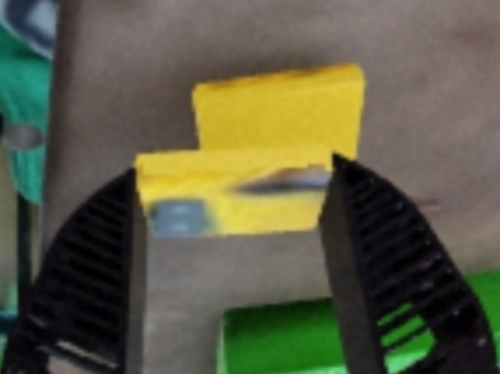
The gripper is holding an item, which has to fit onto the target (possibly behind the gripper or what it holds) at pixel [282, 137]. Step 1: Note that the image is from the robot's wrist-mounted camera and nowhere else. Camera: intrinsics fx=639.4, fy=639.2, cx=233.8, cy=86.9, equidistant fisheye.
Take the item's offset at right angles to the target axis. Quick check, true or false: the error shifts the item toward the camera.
True
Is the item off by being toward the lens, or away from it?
Toward the lens, 5.5 mm.
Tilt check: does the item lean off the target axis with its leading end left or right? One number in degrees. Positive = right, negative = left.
6
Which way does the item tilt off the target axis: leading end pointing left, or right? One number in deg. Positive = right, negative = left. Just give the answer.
6
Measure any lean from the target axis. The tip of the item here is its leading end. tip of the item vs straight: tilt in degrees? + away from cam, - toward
-9°
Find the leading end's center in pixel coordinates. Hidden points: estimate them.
[232, 181]
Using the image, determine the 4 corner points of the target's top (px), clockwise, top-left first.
[194, 104], [367, 80], [355, 164], [207, 187]
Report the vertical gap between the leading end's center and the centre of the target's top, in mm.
13.8 mm
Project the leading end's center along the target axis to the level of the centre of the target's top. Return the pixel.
[224, 134]
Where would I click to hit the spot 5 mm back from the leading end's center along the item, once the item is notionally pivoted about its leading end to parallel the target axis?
[235, 199]
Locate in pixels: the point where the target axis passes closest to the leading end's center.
[293, 182]
